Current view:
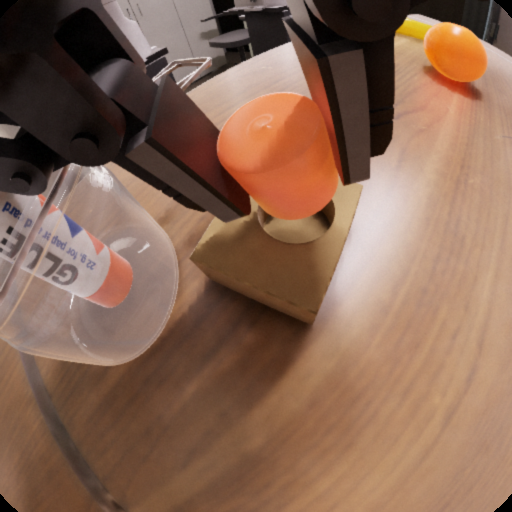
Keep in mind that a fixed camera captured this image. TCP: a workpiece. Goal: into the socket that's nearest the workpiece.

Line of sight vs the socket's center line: 36 degrees
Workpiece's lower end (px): (294, 179)
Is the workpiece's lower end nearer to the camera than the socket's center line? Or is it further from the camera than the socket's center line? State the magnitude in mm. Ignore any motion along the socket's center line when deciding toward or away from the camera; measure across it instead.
0 mm
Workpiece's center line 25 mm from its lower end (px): (264, 125)
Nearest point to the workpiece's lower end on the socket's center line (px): (294, 180)
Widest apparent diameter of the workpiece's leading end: 86 px
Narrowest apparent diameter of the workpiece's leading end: 72 px
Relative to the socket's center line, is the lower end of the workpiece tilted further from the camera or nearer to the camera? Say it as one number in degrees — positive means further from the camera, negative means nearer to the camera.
10
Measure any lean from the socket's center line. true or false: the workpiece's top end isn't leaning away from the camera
true
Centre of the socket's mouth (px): (296, 208)
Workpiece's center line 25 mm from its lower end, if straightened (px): (289, 110)
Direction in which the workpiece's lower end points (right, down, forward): [0.40, 0.24, 0.89]
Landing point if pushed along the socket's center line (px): (296, 208)
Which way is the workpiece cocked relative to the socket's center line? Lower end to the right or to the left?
Right
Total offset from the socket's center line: 0 mm
